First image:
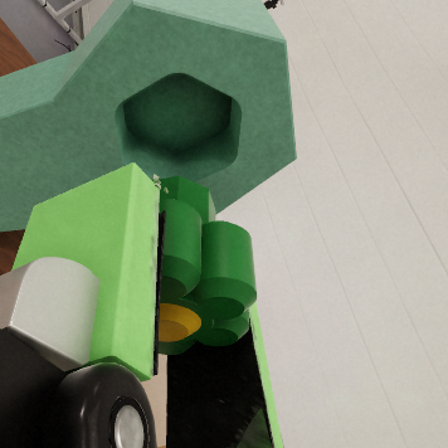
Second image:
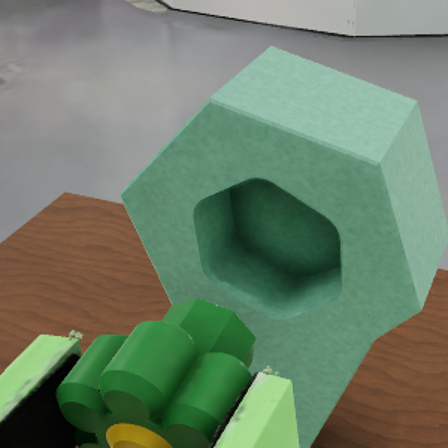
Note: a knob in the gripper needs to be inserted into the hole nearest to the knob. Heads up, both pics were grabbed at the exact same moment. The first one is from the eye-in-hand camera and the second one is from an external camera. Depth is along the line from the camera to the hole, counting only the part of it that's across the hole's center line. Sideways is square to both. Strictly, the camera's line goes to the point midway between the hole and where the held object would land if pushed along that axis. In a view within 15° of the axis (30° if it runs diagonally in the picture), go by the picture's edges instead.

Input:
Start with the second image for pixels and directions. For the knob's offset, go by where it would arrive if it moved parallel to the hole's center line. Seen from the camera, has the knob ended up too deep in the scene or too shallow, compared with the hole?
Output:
Too deep

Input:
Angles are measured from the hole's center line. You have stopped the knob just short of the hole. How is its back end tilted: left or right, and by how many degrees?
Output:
Right, 3°

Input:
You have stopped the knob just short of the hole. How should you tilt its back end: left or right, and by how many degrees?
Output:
Left, 3°

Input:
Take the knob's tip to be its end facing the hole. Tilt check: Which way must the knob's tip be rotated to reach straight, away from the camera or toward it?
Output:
The tip must be rotated 5° away from the camera.

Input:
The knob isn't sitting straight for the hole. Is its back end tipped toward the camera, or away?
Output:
Away
